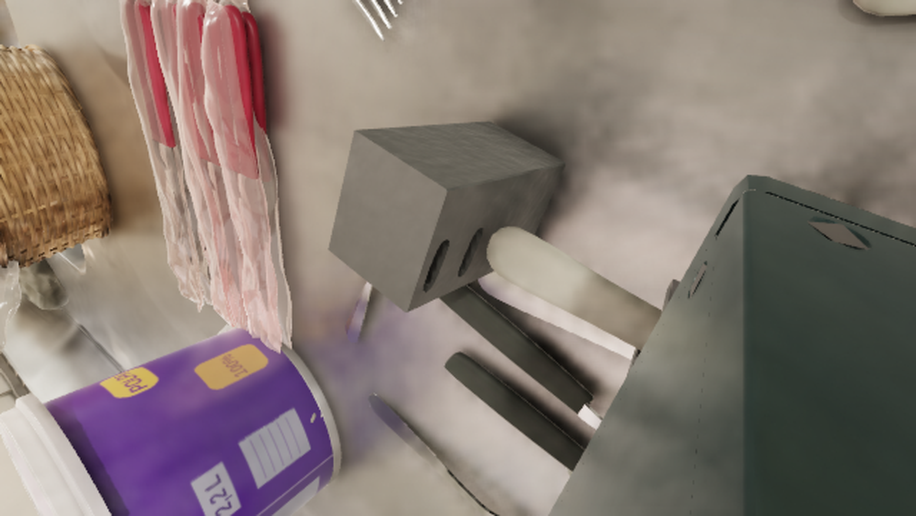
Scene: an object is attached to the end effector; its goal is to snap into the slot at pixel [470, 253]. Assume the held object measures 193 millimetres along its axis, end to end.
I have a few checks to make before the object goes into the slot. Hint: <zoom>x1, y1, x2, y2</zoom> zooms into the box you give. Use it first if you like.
<zoom>400, 160, 730, 490</zoom>
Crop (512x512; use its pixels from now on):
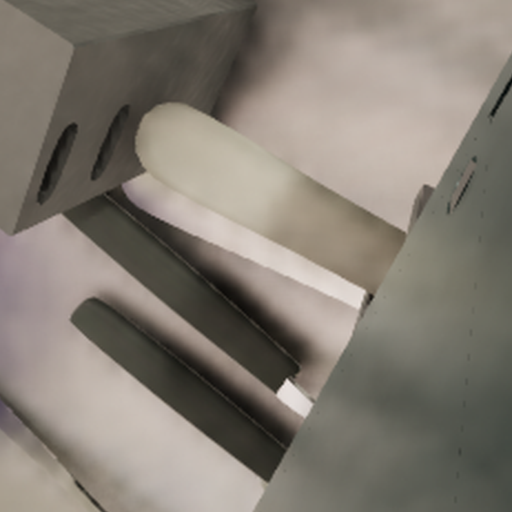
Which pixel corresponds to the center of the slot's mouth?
[110, 143]
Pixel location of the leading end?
[139, 125]
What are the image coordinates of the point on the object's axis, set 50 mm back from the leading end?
[344, 239]
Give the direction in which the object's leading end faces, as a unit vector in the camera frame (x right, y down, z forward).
[-0.79, -0.47, 0.40]
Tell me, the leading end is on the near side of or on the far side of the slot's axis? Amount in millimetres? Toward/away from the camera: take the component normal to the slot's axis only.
Far side, 1.4 mm
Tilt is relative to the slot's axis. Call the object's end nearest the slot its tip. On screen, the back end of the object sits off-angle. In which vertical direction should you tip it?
Down
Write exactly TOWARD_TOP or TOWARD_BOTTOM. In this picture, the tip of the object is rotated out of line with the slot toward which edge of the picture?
TOWARD_BOTTOM
